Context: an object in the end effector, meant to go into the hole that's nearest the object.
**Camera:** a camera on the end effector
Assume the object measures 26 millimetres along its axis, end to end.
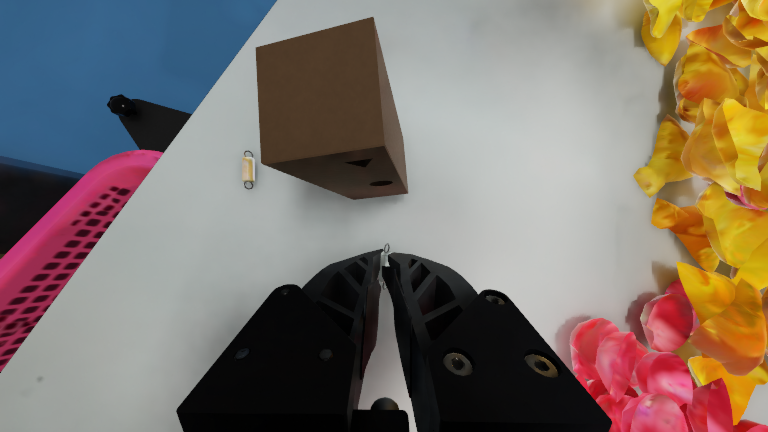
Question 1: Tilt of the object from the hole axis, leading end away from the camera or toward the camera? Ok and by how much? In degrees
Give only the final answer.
13 degrees toward
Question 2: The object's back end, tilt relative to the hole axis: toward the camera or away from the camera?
away
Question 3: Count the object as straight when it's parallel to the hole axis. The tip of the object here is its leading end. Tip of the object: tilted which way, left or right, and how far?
7° to the right
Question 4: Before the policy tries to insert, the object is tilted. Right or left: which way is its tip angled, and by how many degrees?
Right, 7 degrees
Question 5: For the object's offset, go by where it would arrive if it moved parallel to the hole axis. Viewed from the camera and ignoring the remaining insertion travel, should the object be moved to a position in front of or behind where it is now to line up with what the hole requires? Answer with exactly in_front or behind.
in_front
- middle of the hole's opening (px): (381, 183)
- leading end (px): (387, 242)
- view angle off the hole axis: 78 degrees
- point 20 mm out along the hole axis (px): (384, 223)
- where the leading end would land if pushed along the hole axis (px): (382, 186)
